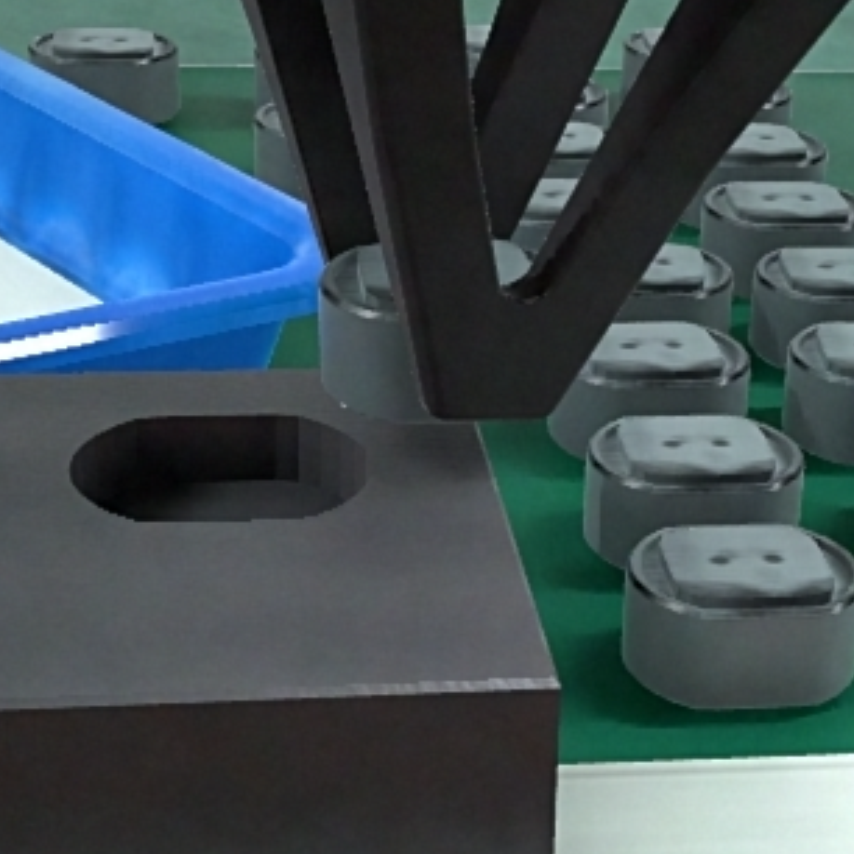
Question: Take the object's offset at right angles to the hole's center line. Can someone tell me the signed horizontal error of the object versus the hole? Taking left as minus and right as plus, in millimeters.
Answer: +25 mm
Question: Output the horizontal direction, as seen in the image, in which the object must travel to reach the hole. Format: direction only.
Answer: left
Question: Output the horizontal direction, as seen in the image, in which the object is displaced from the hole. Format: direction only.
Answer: right
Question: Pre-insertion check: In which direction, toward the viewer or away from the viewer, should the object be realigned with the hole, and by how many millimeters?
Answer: Toward the viewer, 9 mm
